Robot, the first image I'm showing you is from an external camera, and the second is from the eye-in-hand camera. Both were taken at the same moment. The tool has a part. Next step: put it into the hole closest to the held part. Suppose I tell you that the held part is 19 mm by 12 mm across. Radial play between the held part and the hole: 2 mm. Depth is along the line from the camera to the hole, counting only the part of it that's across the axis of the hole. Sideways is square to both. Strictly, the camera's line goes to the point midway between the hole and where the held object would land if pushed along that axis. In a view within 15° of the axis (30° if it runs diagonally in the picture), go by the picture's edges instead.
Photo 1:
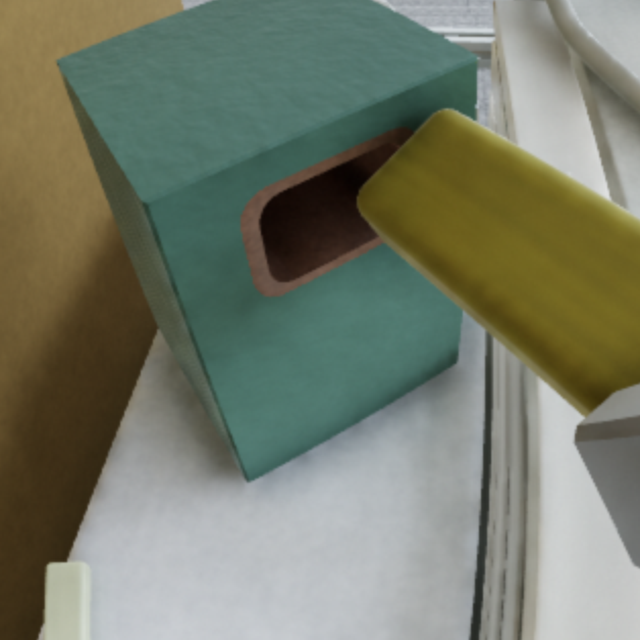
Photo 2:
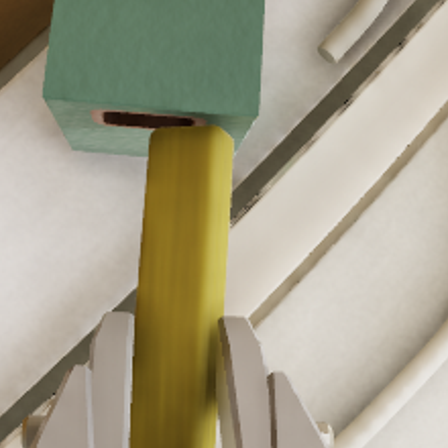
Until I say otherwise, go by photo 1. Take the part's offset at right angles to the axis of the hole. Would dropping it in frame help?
Yes
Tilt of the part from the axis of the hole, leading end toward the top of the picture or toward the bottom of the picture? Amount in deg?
Down, 3°
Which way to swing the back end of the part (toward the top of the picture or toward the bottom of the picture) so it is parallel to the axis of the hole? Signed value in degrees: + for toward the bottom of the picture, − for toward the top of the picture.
3
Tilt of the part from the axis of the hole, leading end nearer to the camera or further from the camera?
Further
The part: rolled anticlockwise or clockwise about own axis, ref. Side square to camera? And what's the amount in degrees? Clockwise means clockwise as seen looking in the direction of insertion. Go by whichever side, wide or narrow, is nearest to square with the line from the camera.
Clockwise, 15°
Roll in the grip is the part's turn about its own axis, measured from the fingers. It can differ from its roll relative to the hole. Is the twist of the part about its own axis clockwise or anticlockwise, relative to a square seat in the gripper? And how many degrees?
Anticlockwise, 27°
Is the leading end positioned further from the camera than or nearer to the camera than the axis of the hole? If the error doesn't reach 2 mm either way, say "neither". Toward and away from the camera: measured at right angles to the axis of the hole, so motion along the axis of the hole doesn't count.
Further
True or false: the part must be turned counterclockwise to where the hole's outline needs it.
False
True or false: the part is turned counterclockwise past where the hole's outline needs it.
True
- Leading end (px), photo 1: (409, 169)
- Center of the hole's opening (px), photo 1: (338, 214)
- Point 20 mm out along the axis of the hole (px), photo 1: (428, 304)
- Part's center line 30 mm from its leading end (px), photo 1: (572, 286)
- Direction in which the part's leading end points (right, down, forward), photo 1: [-0.45, -0.46, 0.77]
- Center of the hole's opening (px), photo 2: (148, 121)
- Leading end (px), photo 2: (192, 130)
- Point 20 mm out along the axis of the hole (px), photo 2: (141, 202)
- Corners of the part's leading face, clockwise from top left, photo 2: (148, 125), (219, 121), (235, 135), (167, 138)
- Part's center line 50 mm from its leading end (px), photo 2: (177, 339)
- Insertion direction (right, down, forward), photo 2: [0.08, -0.96, 0.28]
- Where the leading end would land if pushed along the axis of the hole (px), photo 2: (193, 122)
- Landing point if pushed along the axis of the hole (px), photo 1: (401, 162)
